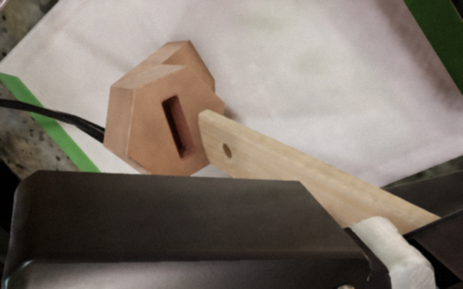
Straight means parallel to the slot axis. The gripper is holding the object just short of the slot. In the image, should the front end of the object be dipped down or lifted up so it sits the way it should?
down

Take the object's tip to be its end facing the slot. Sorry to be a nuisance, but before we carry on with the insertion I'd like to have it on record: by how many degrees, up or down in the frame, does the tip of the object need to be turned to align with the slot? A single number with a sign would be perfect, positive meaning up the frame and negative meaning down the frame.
-8°

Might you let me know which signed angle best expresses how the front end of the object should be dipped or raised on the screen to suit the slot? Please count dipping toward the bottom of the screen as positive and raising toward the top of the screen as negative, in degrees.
+8°

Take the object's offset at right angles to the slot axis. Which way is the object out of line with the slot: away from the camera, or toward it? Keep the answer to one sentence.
It is out of line away from the camera.
